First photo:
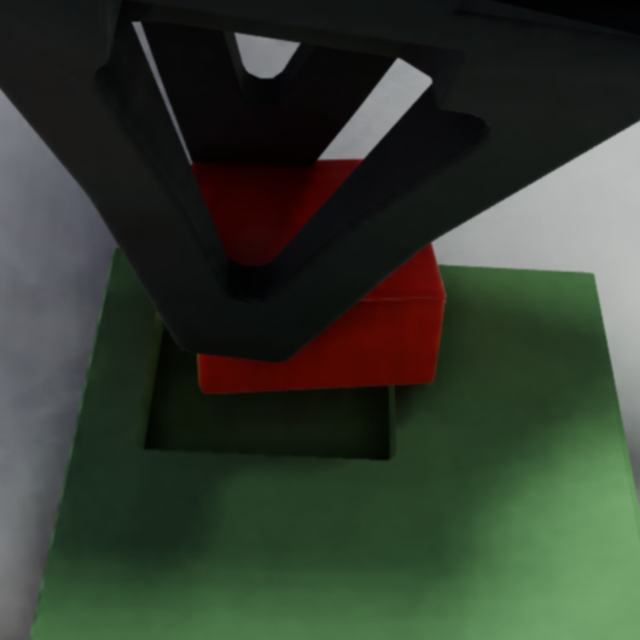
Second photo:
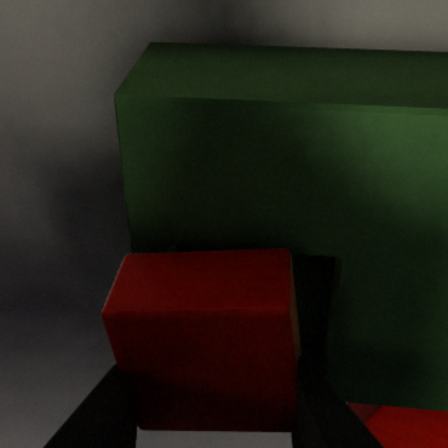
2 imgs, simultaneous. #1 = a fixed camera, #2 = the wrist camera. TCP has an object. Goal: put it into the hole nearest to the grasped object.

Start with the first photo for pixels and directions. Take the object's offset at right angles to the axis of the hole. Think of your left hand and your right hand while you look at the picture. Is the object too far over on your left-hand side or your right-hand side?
It's too far over on the right-hand side.
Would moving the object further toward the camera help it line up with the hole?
Yes
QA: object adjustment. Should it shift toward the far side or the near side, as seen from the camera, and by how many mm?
Near side, 6.5 mm
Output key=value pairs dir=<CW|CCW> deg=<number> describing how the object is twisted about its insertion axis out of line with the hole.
dir=CCW deg=8
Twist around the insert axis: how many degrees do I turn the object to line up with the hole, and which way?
8°, clockwise
